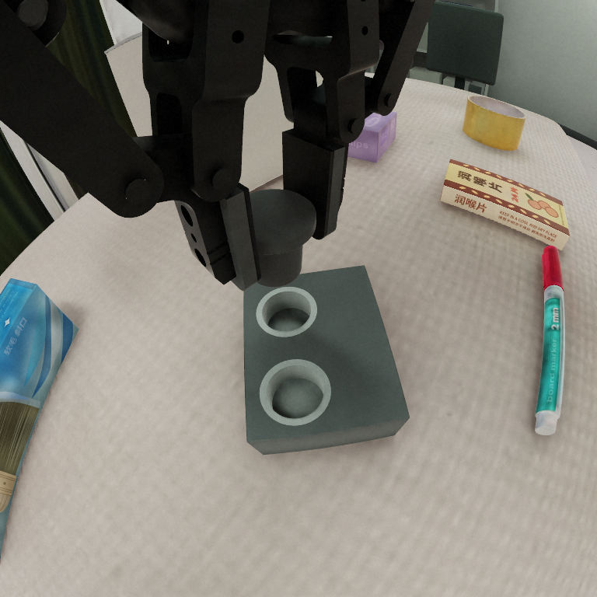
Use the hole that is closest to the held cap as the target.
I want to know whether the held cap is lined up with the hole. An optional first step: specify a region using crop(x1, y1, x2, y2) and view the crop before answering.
crop(180, 180, 410, 410)
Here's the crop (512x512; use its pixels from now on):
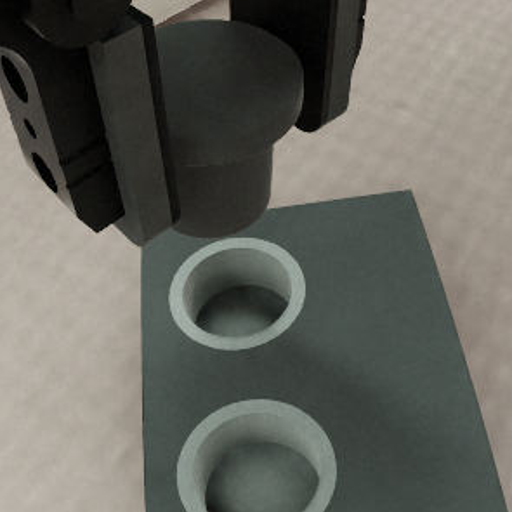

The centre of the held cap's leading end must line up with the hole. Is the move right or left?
Right

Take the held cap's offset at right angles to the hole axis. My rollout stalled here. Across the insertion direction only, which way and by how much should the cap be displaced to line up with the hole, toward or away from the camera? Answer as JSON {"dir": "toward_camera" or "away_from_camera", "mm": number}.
{"dir": "away_from_camera", "mm": 2}

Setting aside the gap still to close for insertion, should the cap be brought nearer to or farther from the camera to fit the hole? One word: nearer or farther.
farther

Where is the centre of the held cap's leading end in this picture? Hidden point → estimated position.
(210, 196)

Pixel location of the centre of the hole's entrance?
(236, 290)

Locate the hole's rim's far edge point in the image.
(227, 248)

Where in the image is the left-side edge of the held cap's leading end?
(151, 205)

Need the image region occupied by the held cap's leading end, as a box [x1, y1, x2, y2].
[151, 154, 270, 242]

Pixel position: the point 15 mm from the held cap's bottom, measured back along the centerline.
(206, 132)

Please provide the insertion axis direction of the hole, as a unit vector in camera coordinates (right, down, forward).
[0.09, 0.61, 0.79]

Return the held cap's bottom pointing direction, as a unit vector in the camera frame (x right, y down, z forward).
[0.00, 0.61, 0.79]

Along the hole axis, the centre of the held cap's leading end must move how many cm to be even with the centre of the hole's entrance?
3.2 cm

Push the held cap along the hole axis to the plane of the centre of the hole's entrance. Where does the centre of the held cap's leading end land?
(233, 297)

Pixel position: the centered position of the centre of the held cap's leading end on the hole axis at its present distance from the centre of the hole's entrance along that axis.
(214, 188)

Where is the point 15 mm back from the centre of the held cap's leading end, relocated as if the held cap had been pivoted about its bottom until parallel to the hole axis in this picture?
(197, 132)

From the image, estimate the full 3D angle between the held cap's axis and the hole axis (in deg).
6
